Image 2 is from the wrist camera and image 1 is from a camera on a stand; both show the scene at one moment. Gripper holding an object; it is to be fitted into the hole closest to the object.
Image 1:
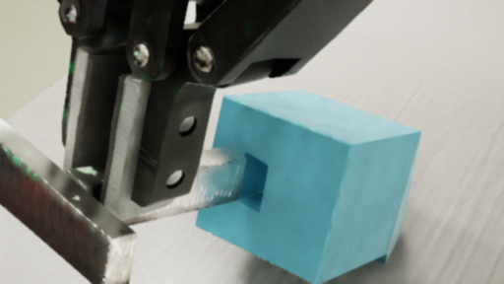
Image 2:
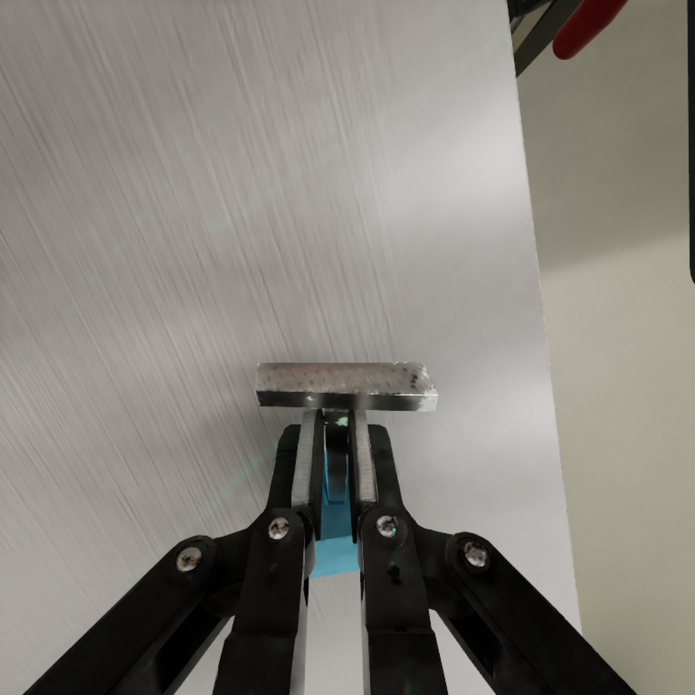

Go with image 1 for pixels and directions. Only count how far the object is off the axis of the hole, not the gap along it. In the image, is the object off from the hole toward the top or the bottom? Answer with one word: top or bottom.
top
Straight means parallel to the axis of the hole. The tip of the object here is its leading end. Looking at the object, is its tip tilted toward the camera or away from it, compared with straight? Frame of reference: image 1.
toward
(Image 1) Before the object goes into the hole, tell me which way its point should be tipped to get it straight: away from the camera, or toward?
Away
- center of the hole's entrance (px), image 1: [252, 182]
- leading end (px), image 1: [234, 172]
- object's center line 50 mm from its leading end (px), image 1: [99, 196]
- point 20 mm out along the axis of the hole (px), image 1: [211, 191]
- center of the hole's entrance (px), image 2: [331, 488]
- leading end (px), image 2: [335, 487]
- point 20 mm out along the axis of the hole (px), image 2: [326, 466]
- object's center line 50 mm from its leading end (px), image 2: [334, 413]
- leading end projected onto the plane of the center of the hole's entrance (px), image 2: [337, 494]
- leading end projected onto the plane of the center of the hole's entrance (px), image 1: [248, 169]
